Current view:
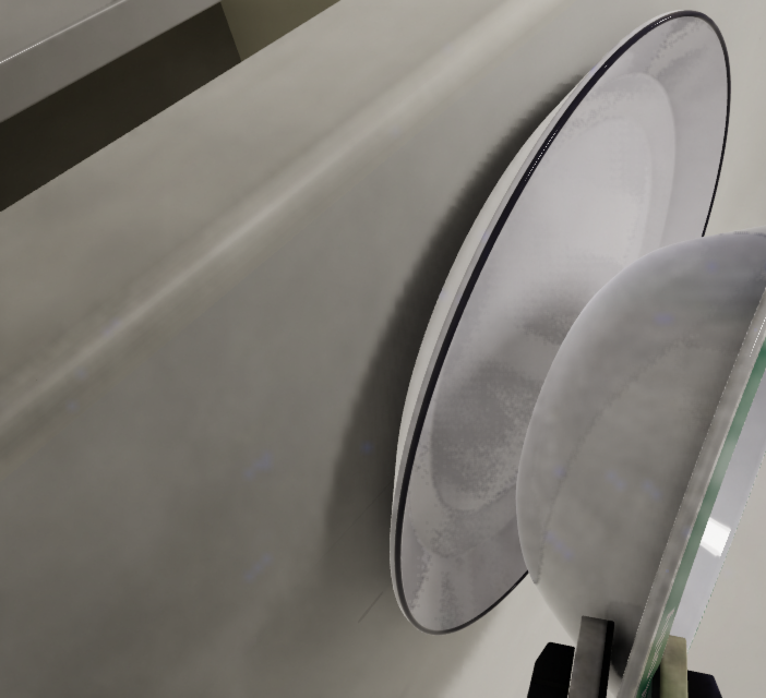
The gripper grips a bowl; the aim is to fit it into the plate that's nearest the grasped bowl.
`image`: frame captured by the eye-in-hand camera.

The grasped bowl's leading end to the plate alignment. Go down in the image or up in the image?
Up

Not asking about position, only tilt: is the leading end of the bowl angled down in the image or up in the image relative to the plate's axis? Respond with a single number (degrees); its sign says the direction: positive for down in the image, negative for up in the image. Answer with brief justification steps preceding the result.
Leading end at [581, 405]
30 mm back along its center line: [687, 447]
If it were straight, that would be at [684, 455]
The difference has a component of 9.0 px up in the image
At about 3.91 px/mm, that's 9.0 / 3.91 = 2.3 mm
Its back end leans asin(2.3 / 30) = 4° that way, so its leading end points down in the image
Final answer: 4

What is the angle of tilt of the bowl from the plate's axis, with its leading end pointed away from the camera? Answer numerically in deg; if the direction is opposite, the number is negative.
1

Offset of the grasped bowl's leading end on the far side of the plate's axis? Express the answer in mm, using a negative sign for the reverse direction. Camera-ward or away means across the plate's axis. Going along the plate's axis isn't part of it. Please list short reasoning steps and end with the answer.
Leading end at [581, 405], plate at [598, 343]
Gap along the axis ≈ 12.1 mm
Pushed straight in, it lands at [543, 387]
Its miss has a component of 31.3 px toward the camera
Scale that way ≈ 0.99 px/mm
Offset = 31.3 / 0.99 = 31.6 mm
Final answer: -31.6
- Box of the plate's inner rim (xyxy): [402, 16, 727, 631]
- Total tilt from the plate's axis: 5 deg
